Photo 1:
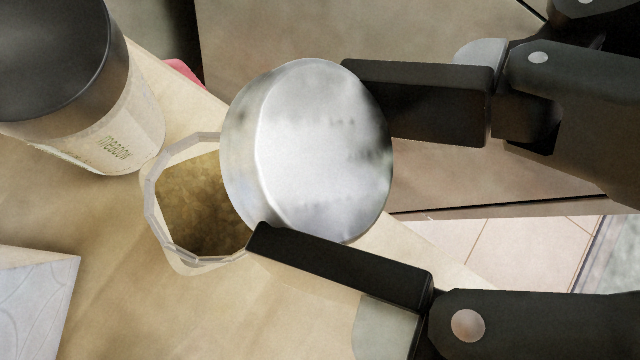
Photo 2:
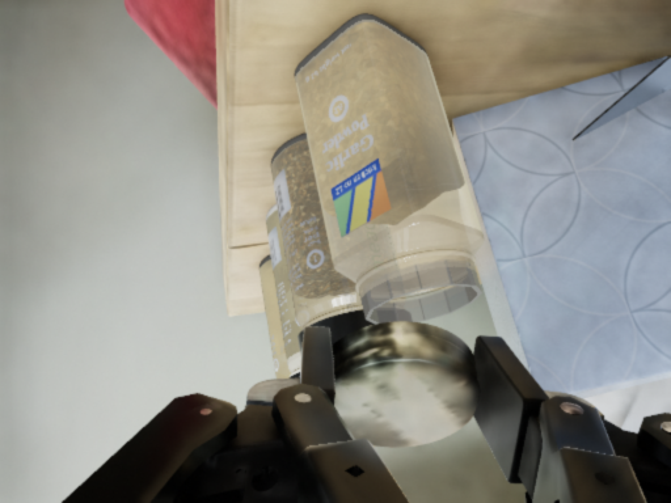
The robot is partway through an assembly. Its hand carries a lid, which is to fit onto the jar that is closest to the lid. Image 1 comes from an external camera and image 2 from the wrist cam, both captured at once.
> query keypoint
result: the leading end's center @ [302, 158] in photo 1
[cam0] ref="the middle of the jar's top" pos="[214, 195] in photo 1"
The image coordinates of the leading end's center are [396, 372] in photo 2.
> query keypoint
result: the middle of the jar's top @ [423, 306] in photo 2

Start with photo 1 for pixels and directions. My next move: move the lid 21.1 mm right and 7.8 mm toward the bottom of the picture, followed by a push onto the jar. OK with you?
Not yet. That move goes the wrong way. Swing the lid's rear end 27° left, pivoting on its leading end. Move the lid 21.1 mm left and 7.8 mm toward the bottom of the picture. Then push it straight on.
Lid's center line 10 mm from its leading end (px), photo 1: [329, 153]
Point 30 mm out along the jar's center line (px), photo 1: [211, 184]
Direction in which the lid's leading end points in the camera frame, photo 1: [-0.64, 0.08, 0.76]
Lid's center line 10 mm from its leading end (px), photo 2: [399, 402]
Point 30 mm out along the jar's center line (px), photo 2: [446, 398]
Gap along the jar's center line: 22.3 mm
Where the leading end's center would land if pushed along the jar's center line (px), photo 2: [380, 298]
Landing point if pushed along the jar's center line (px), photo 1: [288, 171]
